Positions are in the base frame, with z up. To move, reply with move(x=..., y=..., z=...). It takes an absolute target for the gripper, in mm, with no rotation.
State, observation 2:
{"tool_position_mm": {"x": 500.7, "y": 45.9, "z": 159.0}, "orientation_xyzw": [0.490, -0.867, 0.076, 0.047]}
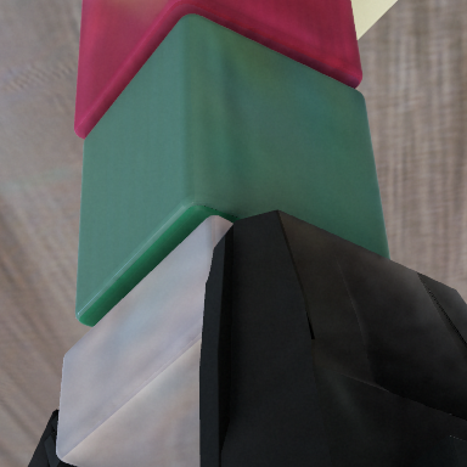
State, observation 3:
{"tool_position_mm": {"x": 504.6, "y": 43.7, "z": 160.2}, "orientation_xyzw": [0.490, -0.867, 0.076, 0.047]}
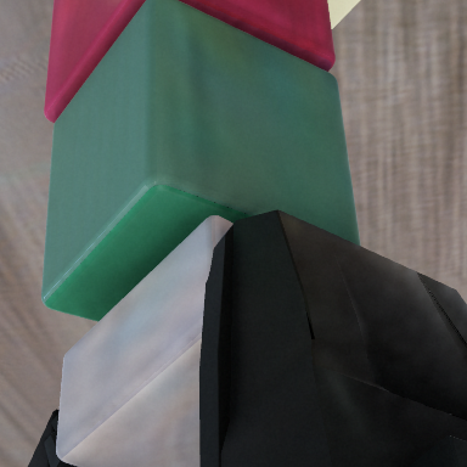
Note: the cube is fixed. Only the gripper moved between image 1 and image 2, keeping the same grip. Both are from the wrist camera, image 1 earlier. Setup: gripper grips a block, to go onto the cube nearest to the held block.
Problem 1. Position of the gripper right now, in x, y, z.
{"x": 504.6, "y": 43.7, "z": 160.2}
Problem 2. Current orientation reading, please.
[0.490, -0.867, 0.076, 0.047]
